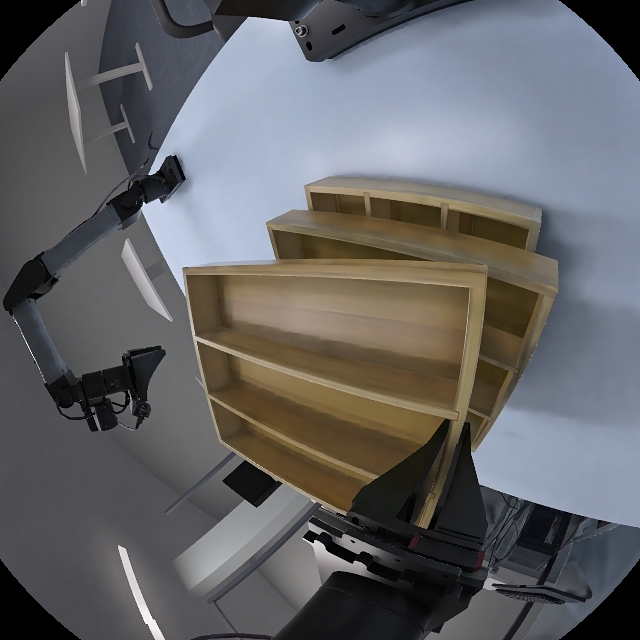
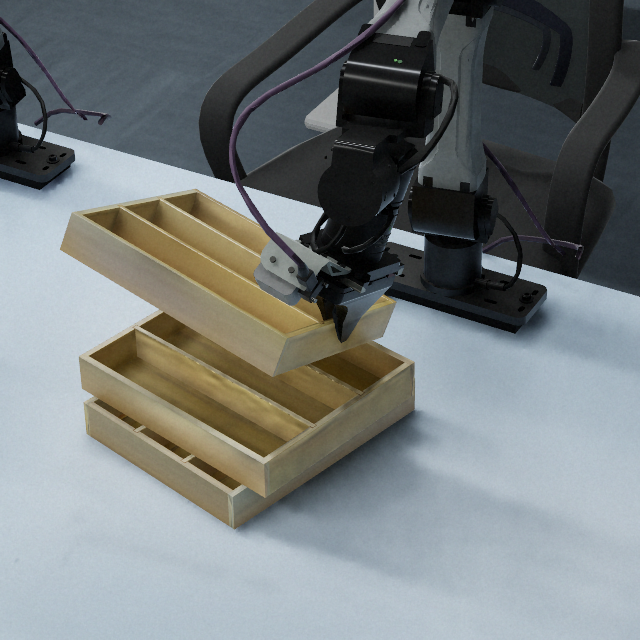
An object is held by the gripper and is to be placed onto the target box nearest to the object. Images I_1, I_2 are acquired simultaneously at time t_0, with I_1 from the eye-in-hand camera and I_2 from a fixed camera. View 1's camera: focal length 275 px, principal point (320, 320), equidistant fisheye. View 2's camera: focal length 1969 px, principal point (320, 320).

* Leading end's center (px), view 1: (314, 384)
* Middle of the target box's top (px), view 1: (380, 345)
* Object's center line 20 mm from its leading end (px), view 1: (300, 394)
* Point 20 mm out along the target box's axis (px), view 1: (368, 358)
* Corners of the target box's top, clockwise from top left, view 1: (264, 222), (559, 288), (474, 453), (306, 364)
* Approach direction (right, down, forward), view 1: [0.65, -0.56, 0.51]
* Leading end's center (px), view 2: (224, 294)
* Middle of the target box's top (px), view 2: (246, 359)
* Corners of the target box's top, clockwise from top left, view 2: (77, 356), (230, 267), (415, 361), (264, 464)
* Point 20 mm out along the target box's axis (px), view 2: (245, 342)
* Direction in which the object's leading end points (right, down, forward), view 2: [-0.34, 0.87, 0.36]
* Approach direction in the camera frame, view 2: [0.01, 0.82, 0.57]
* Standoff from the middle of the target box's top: 67 mm
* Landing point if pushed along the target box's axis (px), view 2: (227, 351)
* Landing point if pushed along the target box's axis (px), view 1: (360, 338)
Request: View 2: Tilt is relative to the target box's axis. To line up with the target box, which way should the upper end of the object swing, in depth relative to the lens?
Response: Toward the lens
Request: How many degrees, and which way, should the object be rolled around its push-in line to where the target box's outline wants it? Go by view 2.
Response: 9° clockwise.
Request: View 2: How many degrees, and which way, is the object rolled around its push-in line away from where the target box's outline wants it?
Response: 9° counterclockwise.
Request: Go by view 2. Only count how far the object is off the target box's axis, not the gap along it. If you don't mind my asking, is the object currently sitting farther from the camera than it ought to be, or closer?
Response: farther
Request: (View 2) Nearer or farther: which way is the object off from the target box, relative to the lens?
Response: Farther
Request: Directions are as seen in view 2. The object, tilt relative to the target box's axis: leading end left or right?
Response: Left
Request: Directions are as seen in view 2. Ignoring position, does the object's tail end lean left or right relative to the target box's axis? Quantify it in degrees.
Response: 21° right
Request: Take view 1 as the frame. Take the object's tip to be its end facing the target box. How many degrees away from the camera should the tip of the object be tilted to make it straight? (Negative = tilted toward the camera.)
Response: -23°
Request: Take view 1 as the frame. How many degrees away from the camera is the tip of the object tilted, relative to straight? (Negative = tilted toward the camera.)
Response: 23°
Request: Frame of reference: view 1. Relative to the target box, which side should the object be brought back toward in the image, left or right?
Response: Right
